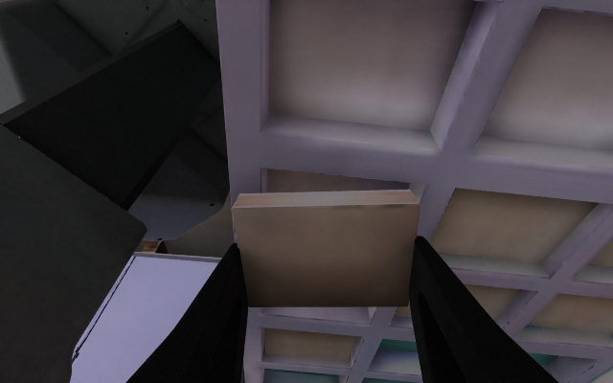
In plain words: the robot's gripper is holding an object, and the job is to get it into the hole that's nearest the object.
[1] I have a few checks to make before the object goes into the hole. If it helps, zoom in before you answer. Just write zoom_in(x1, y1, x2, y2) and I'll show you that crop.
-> zoom_in(190, 50, 500, 360)
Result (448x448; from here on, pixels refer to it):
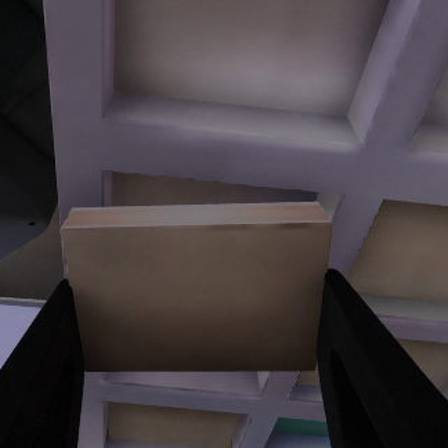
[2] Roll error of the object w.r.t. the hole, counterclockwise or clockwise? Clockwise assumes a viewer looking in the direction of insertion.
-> counterclockwise
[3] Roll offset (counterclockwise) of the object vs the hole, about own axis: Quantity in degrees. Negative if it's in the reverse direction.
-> 9
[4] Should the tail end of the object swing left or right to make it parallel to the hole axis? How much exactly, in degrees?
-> left, 1°
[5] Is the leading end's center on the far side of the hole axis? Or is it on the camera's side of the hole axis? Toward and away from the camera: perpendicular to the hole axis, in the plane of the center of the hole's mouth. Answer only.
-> camera's side
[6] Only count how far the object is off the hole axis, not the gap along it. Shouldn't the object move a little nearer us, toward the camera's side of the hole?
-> No
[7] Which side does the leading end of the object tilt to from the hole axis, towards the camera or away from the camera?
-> away
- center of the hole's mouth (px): x=210, y=246
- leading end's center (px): x=195, y=278
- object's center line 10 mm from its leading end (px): x=196, y=305
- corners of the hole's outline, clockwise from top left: x=102, y=170, x=343, y=195, x=297, y=307, x=103, y=287
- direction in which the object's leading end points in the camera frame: [0.04, -0.43, 0.90]
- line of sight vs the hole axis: 44°
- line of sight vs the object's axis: 34°
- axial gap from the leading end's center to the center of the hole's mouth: 15.7 mm
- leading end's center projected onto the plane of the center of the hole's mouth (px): x=196, y=232
